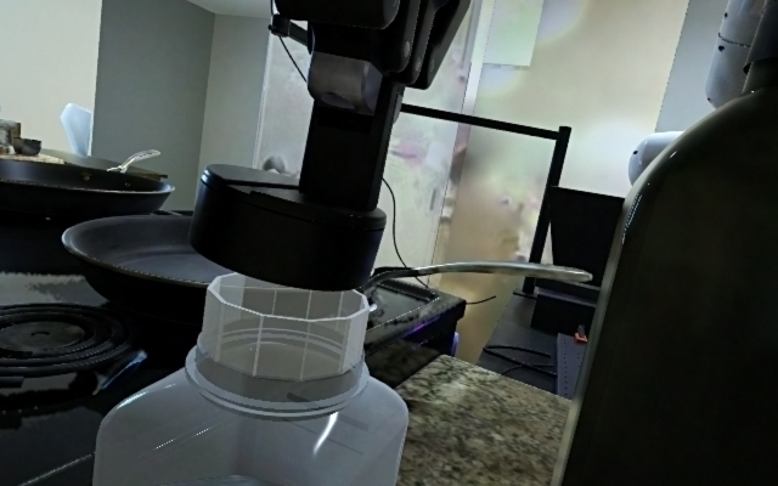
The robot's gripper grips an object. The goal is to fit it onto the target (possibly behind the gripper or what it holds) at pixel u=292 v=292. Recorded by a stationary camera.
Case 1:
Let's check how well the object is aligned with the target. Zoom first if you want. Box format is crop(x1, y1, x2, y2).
crop(130, 0, 530, 400)
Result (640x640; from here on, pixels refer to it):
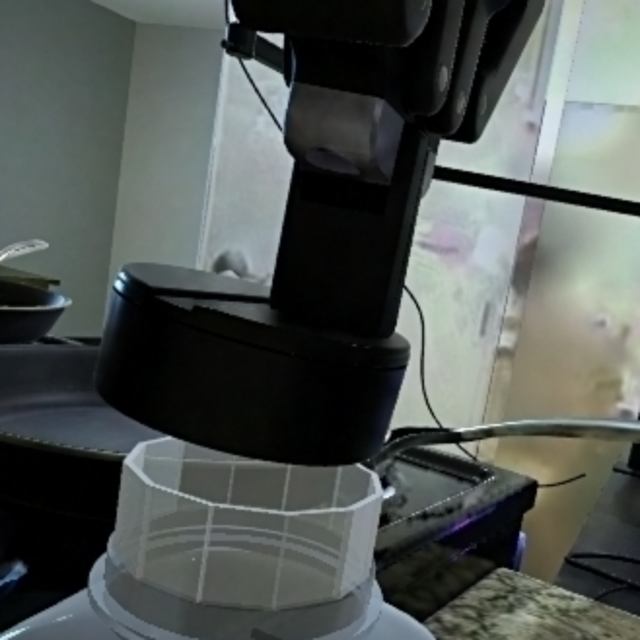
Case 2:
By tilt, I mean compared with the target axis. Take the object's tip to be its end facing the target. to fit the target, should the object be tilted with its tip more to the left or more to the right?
right
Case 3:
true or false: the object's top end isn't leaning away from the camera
true
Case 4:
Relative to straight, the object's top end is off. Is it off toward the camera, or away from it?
toward
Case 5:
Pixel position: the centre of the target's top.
[259, 468]
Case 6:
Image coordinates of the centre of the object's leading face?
[244, 410]
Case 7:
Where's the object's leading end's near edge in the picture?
[234, 457]
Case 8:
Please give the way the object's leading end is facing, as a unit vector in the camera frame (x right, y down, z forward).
[-0.28, 0.94, 0.18]
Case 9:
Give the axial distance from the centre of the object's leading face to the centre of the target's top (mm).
10
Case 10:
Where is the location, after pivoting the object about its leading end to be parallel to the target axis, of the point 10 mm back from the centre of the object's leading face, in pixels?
[251, 360]
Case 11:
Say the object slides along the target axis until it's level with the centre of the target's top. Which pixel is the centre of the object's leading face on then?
[237, 461]
